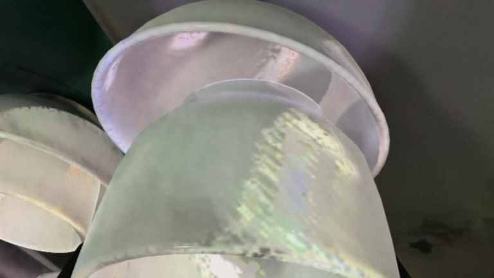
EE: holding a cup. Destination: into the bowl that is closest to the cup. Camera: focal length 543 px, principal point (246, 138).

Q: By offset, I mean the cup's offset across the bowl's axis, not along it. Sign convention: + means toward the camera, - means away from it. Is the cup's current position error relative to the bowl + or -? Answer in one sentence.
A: The error is +.
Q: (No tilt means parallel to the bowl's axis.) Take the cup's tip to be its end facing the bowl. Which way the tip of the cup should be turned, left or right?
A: It should be turned to the right.
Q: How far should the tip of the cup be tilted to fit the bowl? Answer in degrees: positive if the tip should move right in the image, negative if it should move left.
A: +7°
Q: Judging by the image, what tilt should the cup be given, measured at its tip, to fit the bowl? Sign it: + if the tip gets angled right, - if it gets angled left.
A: 7°
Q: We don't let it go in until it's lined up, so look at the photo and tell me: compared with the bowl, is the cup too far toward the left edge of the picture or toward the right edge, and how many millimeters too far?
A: Toward the right edge, 4 mm
